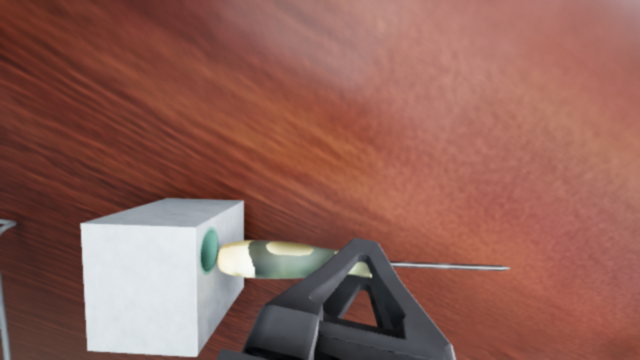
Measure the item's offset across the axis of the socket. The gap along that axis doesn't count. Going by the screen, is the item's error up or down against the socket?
The error is down on the screen.
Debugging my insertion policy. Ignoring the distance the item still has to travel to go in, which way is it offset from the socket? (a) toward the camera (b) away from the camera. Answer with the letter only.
b
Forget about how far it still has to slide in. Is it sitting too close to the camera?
No
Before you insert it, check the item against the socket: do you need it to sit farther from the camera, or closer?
Closer
